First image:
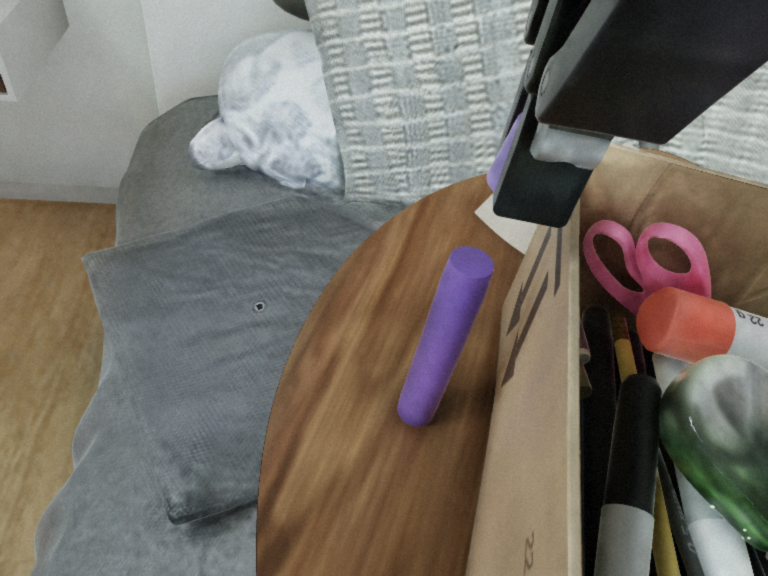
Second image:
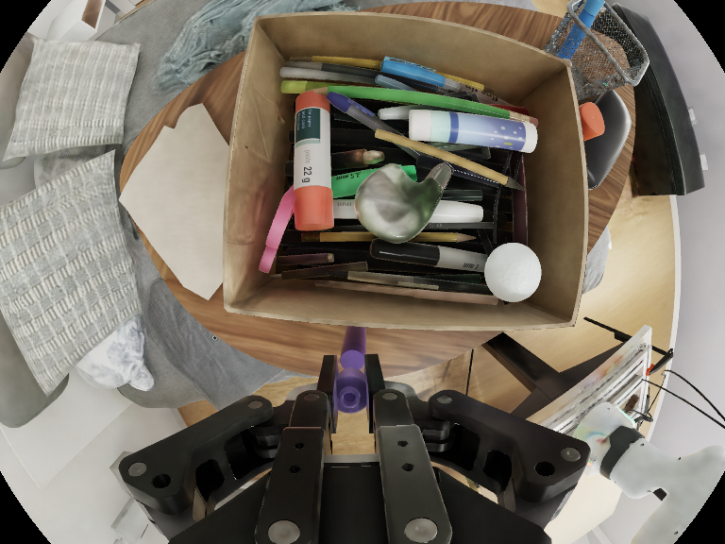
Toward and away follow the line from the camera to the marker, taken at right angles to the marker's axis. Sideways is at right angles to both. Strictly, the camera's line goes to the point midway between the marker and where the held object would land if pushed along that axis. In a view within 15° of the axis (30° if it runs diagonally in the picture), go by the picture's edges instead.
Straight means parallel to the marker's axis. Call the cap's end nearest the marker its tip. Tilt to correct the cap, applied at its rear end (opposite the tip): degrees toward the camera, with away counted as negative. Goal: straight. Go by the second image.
-11°

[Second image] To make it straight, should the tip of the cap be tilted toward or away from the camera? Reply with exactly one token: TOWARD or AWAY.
TOWARD

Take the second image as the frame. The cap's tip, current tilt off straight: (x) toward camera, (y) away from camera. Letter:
y

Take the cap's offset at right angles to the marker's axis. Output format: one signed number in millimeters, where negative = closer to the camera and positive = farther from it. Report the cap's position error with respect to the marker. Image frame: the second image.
-2.4

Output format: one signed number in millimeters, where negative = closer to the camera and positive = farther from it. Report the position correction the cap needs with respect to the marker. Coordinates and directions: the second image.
2.4

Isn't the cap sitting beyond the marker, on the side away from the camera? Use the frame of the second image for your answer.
No
